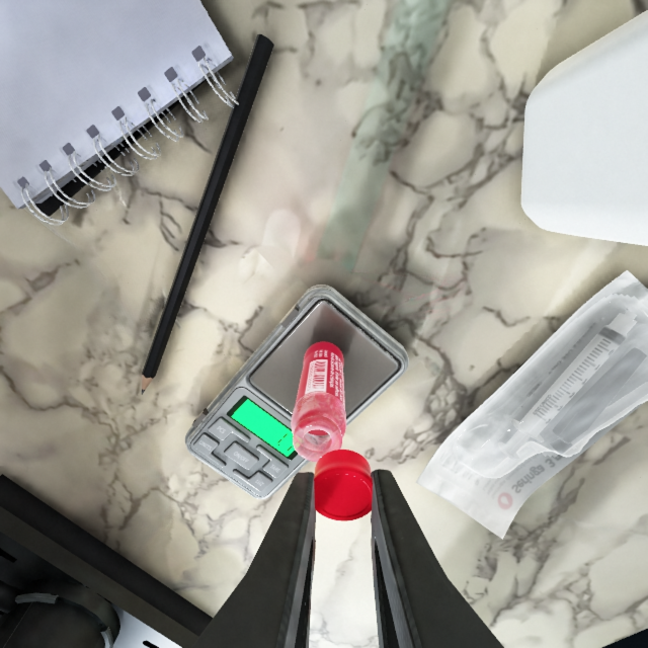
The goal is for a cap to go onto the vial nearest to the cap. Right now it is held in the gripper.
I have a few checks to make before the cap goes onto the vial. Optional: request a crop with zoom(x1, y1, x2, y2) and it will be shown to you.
zoom(250, 380, 430, 560)
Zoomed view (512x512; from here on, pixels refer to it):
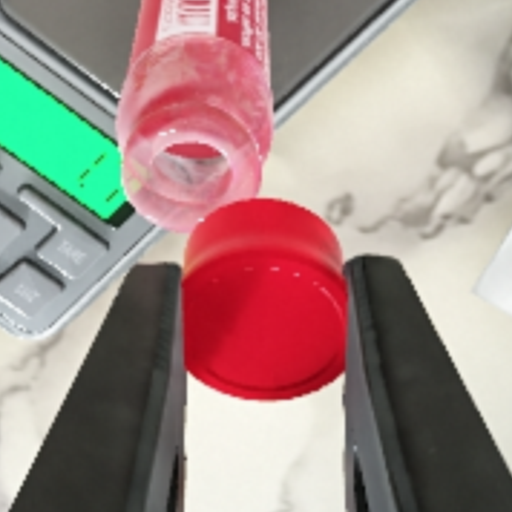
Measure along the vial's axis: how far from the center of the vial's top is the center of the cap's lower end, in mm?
9.9 mm
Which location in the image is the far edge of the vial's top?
(190, 238)
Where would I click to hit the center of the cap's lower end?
(263, 260)
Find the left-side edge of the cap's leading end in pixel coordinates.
(183, 256)
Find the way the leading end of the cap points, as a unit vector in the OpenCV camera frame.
[0.04, -0.35, 0.94]
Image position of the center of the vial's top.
(190, 180)
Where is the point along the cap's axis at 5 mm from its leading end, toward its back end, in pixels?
(263, 298)
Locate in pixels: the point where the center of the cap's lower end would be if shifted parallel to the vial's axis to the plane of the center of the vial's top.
(261, 194)
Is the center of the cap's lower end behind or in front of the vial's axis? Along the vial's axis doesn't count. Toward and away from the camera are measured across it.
Behind
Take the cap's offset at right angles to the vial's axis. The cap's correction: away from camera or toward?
Toward the camera.
